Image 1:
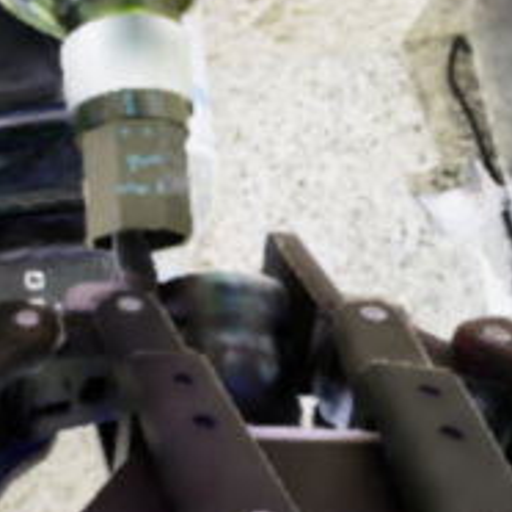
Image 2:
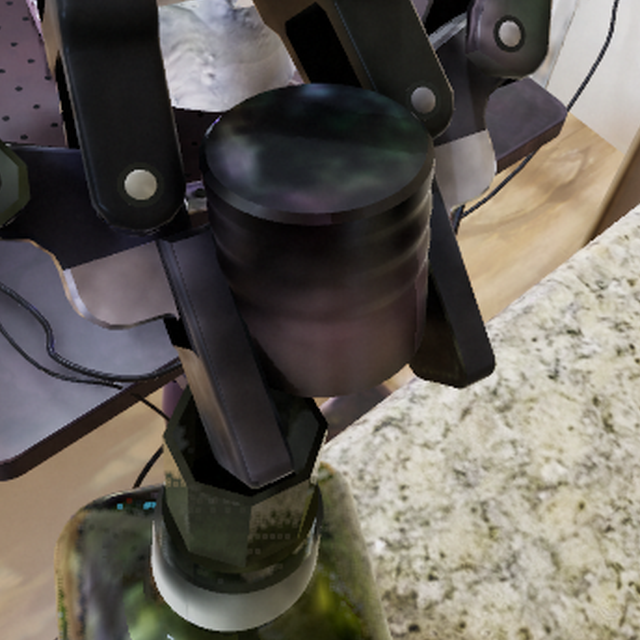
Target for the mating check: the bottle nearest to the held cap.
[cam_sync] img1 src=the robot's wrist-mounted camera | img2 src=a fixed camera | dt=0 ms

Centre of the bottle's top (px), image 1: [138, 241]
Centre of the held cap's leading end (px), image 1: [214, 298]
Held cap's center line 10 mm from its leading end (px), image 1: [217, 342]
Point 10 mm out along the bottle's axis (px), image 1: [141, 283]
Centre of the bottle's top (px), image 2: [247, 430]
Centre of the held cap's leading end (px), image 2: [327, 320]
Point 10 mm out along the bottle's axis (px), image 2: [250, 398]
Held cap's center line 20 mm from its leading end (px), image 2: [322, 224]
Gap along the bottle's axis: 14.8 mm
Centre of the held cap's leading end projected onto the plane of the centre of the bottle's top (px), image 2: [318, 369]
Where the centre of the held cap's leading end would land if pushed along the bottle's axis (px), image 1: [208, 233]

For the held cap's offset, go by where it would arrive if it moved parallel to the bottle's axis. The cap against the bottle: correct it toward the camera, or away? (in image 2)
toward the camera

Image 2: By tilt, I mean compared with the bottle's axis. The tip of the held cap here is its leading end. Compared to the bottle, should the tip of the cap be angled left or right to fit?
Left.

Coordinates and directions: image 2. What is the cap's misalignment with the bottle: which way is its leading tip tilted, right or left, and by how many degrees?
Right, 9 degrees

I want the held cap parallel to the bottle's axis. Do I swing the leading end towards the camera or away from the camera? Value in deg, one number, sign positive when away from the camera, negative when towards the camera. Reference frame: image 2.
7
